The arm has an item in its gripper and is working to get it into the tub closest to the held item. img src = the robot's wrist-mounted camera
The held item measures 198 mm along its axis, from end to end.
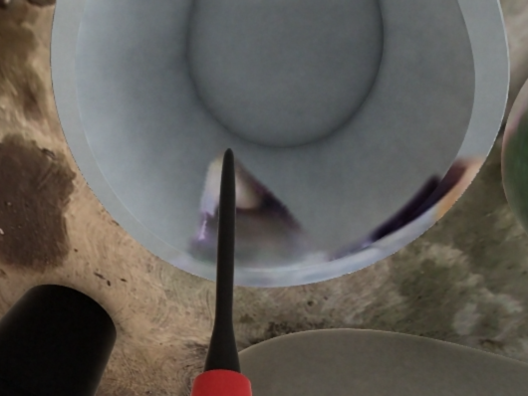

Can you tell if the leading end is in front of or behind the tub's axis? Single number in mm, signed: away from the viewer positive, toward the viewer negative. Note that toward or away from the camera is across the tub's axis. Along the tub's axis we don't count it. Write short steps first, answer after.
Leading end at (229, 150), tub at (258, 124)
Gap along the axis ≈ 16.8 mm
Pushed straight in, it lands at (234, 138)
Its miss has a component of 22.5 px away from the viewer
Scale that way ≈ 1.8 px/mm
Offset = 22.5 / 1.8 = 12.5 mm
Answer: +12.5

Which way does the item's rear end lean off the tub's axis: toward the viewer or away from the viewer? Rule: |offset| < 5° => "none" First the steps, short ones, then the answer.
Leading end at (229, 150)
50 mm back along its center line: (226, 220)
If it were straight, that would be at (208, 197)
The difference has a component of 16.2 px away from the viewer
At about 1.9 px/mm, that's 16.2 / 1.9 = 8.5 mm
Its rear end leans asin(8.5 / 50) = 10° that way, so its leading end points toward the viewer
Answer: away

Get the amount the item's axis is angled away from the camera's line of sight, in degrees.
37

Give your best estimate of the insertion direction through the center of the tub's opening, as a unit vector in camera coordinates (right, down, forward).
[0.19, -0.63, 0.75]

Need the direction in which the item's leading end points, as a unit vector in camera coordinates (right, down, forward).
[0.03, -0.81, 0.59]

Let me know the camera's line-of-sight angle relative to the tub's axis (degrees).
22

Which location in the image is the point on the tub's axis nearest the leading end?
(253, 136)
